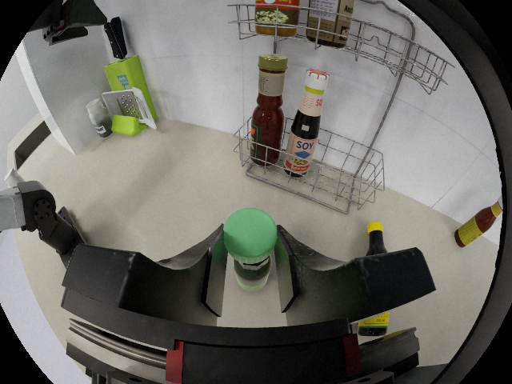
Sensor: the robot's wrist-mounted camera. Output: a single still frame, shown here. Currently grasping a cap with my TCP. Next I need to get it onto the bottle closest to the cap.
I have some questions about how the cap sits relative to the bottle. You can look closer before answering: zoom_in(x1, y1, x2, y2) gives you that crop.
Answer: zoom_in(210, 190, 310, 290)
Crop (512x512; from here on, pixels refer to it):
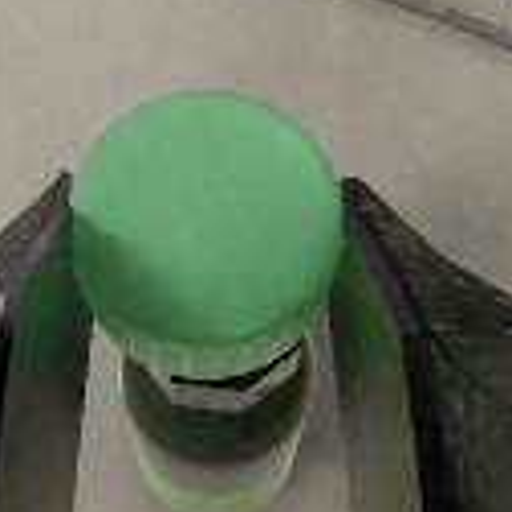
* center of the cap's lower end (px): (205,256)
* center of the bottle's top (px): (219,304)
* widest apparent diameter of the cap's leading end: 255 px
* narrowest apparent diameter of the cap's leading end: 238 px
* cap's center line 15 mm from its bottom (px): (205,215)
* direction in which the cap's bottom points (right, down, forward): [-0.03, 0.58, 0.82]
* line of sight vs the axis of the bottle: 20°
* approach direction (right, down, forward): [-0.02, 0.60, 0.80]
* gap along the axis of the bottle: 25 mm
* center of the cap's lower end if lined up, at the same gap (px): (220,243)
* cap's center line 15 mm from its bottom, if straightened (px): (204,212)
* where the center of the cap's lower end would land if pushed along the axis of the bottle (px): (205,315)
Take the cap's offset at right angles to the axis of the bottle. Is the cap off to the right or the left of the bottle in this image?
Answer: The left
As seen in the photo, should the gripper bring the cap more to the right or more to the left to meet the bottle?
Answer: It should bring it more to the right.
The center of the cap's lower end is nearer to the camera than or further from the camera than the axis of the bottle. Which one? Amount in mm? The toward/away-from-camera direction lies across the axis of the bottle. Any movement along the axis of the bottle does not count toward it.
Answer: nearer, 2 mm
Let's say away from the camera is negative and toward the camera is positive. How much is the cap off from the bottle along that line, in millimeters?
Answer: +2 mm
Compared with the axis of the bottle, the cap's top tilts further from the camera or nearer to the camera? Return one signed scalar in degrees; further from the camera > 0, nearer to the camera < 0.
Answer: -2
